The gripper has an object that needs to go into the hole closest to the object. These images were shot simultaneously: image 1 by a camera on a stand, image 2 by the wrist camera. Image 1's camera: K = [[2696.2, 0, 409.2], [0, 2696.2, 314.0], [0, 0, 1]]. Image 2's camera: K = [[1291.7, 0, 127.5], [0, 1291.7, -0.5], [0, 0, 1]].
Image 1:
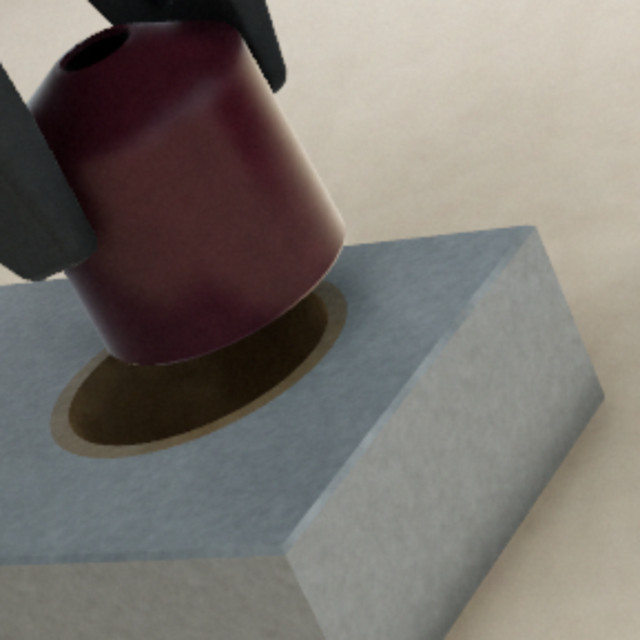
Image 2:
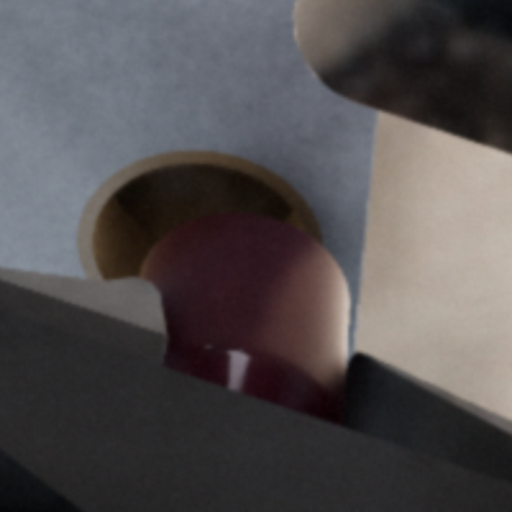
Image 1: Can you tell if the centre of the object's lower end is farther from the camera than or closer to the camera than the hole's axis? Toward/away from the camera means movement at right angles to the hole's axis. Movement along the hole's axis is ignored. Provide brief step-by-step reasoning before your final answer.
Image 1: leading end at (225, 284), hole at (197, 363)
Image 2: leading end at (242, 295), hole at (199, 250)
Let g be the gap along the axis, d the offset away from image 1's camera, and s the offset to the right in image 1
s ≈ 6.6 mm
In image 1 it looks 6.7 mm out along the axis: 0.92 g + 0.4 d = 6.7
In image 2 it looks 5.9 mm out along the axis: 0.65 g - 0.54 d + 0.53 s = 5.9
Solving: g = 6.1 mm, d = 2.8 mm
Answer: farther
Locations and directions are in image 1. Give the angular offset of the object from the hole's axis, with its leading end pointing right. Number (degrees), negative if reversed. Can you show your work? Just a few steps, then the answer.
Leading end at (225, 284)
30 mm back along its center line: (101, 63)
If it were straight, that would be at (116, 52)
The difference has a component of 17.7 px left
At about 9.25 px/mm, that's 17.7 / 9.25 = 1.9 mm
Its tail end leans asin(1.9 / 30) = 4° that way, so its leading end points right
Answer: 4
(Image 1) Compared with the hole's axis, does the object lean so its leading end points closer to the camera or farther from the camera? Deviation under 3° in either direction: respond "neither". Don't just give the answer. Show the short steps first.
If it were straight, the object would be seen about 67° from end-on
It's seen about 66° from end-on
Its tail end leans 67 - 66 = 1° closer to the camera, so its leading end points farther from the camera
Answer: neither
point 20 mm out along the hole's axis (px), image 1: (125, 213)
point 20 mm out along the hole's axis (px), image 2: (191, 348)
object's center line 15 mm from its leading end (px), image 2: (233, 370)
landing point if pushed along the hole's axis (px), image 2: (243, 267)
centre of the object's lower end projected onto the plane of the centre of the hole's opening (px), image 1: (246, 328)
